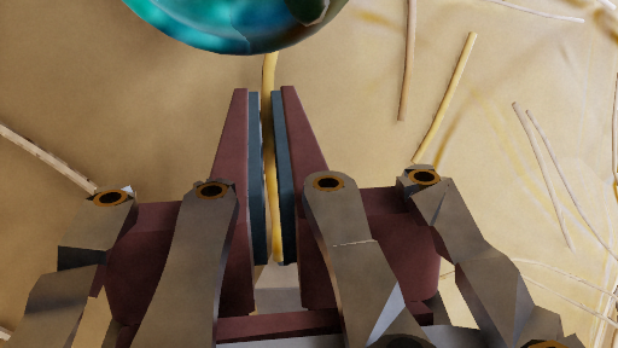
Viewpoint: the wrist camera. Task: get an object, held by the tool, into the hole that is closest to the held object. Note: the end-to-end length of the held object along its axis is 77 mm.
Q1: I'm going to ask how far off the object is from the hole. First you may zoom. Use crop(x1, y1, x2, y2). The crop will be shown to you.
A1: crop(200, 170, 330, 300)
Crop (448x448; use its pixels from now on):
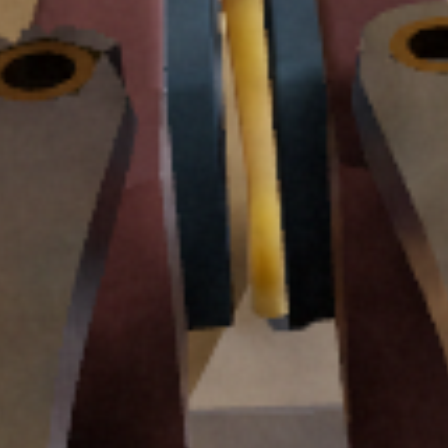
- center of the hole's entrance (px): [294, 318]
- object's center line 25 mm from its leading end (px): [258, 72]

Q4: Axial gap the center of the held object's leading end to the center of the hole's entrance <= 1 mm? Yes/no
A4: yes
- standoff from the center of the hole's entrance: 0.4 mm
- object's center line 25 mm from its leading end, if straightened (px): [222, 77]
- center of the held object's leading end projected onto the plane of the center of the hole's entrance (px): [270, 315]

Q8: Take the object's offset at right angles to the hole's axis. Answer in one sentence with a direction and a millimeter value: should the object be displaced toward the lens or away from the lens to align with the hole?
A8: It should be displaced 1.7 mm toward the lens.

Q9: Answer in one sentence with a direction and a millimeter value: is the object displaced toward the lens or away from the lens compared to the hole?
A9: It is displaced 1.7 mm away from the lens.

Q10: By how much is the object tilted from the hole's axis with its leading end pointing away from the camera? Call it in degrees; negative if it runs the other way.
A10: 0
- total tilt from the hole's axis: 8°
